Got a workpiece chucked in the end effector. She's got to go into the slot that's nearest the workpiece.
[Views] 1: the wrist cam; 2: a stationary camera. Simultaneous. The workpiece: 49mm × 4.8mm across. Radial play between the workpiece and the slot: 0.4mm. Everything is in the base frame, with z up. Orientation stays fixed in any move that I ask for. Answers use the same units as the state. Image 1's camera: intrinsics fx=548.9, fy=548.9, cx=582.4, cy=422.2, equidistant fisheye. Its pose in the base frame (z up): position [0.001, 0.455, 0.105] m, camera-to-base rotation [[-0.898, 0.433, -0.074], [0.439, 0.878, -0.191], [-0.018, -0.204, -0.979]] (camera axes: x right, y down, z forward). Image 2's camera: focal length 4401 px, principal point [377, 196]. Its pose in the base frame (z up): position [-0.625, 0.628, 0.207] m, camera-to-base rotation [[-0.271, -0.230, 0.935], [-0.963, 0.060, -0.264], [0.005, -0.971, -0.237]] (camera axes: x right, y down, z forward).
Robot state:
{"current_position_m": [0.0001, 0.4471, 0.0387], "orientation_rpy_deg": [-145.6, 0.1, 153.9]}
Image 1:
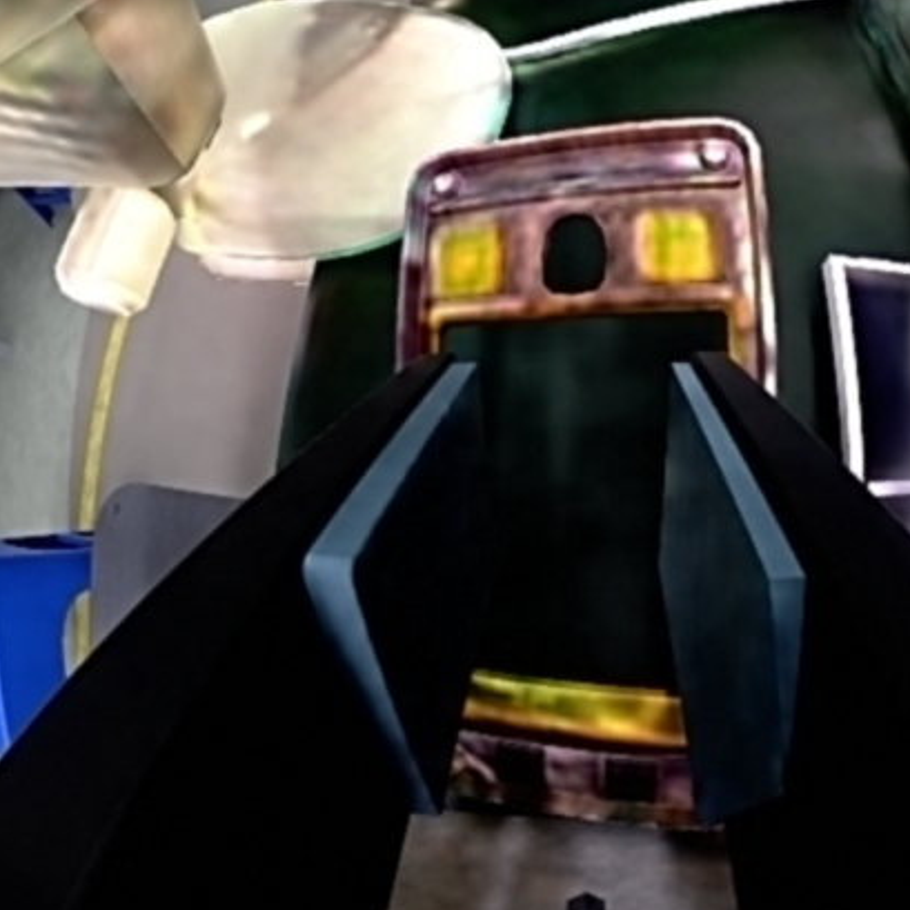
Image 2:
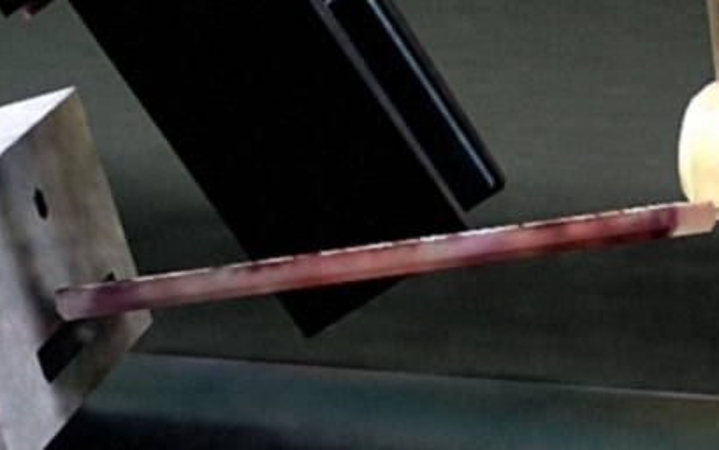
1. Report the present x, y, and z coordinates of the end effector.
[0.0001, 0.4471, 0.0387]
